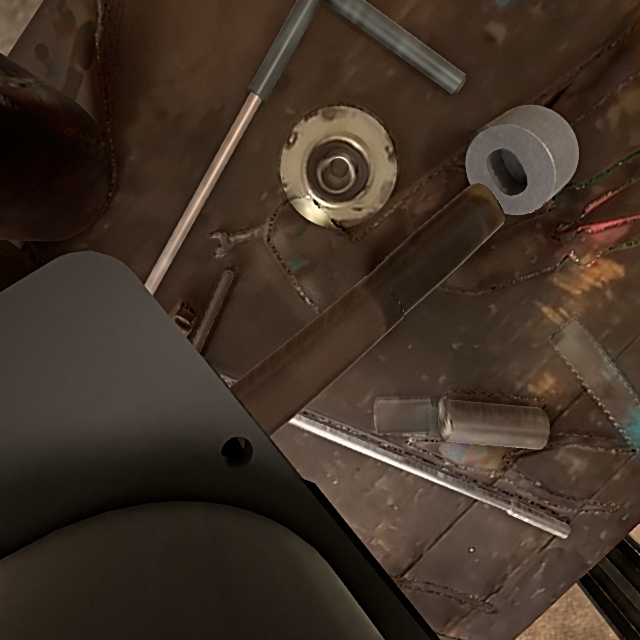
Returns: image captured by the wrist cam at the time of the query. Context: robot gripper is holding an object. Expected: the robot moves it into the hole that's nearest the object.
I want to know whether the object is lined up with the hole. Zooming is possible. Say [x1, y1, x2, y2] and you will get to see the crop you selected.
[340, 80, 570, 310]
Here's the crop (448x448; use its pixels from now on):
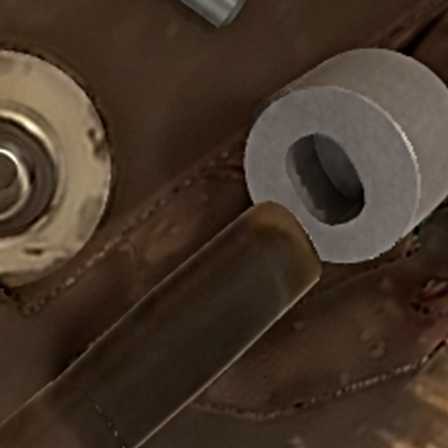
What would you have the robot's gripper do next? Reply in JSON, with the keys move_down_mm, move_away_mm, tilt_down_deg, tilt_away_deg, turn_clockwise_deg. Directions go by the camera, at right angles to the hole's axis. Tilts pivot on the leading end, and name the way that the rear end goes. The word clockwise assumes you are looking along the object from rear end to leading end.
{"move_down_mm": -4.9, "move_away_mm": 4.4, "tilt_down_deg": 0, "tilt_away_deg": -5, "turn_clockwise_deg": 0}
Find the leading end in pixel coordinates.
(291, 237)
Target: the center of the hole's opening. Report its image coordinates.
(324, 180)
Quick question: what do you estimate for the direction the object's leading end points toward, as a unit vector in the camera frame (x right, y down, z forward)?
[0.74, -0.63, 0.26]
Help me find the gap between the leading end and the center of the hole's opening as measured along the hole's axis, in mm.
22.8 mm
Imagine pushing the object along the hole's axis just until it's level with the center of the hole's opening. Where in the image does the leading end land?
(351, 186)
